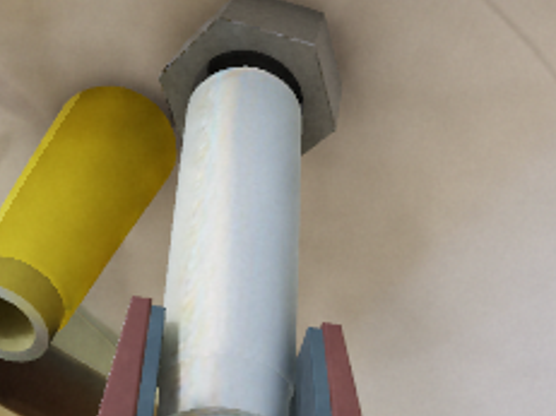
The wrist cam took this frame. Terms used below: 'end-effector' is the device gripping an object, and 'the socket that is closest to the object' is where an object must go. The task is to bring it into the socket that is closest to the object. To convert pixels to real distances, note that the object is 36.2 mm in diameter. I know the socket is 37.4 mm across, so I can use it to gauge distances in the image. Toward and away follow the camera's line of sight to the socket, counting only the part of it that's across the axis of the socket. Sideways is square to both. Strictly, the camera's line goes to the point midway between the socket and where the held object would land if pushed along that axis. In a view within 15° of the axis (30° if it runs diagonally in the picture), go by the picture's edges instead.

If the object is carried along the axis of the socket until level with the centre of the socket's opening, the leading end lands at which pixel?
(247, 104)
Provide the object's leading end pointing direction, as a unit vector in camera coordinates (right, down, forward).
[0.06, -0.82, 0.56]
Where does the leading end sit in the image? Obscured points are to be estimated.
(244, 110)
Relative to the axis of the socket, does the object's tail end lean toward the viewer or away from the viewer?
away
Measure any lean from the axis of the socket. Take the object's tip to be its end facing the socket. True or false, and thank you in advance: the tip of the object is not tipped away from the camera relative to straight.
True
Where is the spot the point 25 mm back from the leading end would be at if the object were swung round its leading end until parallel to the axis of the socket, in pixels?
(229, 145)
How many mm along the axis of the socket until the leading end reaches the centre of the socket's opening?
4.9 mm
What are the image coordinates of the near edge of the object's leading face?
(264, 68)
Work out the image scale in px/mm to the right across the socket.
3.1
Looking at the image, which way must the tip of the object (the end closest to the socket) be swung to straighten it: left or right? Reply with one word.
right
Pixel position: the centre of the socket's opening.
(246, 102)
